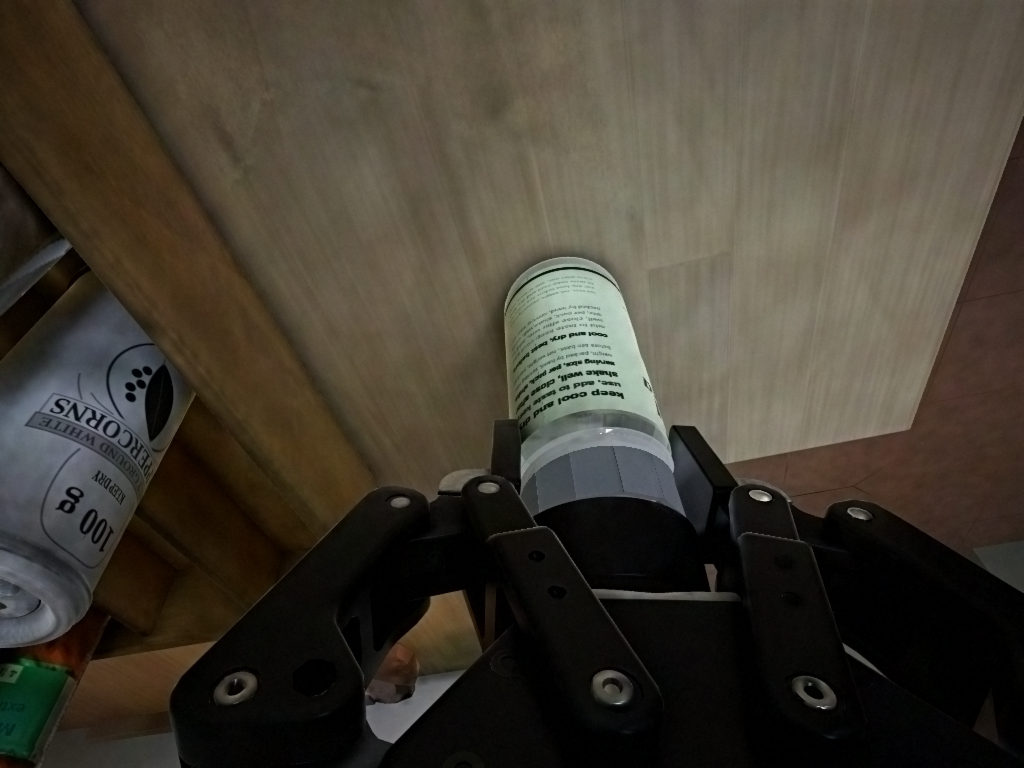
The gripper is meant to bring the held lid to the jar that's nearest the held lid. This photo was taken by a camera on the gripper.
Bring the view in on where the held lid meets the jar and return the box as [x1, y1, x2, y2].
[460, 370, 760, 670]
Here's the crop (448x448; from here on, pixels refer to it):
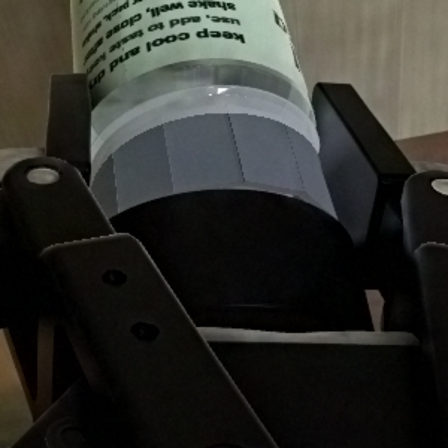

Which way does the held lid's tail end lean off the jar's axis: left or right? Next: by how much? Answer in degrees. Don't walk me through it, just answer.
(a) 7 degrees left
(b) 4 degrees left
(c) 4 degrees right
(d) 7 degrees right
b

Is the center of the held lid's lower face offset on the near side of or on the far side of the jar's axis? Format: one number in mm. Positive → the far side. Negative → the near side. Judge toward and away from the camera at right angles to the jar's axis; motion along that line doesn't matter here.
-0.4

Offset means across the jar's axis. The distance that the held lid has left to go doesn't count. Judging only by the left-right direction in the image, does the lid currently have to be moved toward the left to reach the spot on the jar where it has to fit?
No

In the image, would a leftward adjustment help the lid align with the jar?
No

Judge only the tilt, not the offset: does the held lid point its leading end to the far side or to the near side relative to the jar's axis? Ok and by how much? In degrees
near side, 1 degree
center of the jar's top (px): (218, 255)
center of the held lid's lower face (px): (211, 269)
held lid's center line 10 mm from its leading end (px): (217, 324)
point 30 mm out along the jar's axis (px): (253, 431)
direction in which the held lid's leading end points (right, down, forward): [0.01, -0.70, 0.72]
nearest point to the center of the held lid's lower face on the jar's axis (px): (221, 268)
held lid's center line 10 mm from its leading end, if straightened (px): (221, 323)
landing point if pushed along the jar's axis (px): (208, 255)
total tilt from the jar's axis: 4 degrees
